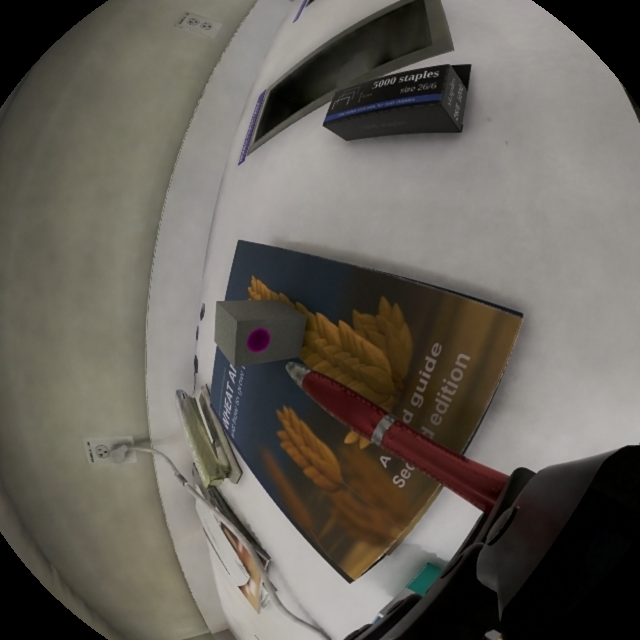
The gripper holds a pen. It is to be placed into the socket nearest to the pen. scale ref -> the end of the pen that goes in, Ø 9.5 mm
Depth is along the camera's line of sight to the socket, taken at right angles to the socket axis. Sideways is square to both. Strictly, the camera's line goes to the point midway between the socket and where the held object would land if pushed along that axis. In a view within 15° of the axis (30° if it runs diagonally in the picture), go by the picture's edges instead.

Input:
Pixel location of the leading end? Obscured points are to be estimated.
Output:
[288, 365]
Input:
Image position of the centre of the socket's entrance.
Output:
[258, 340]
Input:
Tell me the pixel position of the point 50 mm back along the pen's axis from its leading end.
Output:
[375, 423]
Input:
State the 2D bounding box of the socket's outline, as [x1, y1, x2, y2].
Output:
[249, 330, 268, 350]
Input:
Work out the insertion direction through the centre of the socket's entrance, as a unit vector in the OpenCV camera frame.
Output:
[-0.62, -0.34, 0.71]
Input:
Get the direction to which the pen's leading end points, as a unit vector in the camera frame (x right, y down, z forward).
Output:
[-0.67, -0.31, 0.67]
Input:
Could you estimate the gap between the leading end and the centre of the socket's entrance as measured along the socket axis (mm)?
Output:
25 mm
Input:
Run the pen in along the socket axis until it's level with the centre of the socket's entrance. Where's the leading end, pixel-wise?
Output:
[263, 343]
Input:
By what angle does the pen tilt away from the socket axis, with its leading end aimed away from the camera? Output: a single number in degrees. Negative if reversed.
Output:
-2
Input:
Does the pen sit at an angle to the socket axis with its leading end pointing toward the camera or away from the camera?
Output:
toward
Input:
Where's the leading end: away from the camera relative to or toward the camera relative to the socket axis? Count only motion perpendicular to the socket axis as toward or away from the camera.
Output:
away
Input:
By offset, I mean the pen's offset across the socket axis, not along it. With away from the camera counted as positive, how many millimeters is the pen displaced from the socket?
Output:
4 mm
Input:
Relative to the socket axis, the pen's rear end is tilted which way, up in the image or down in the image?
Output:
up
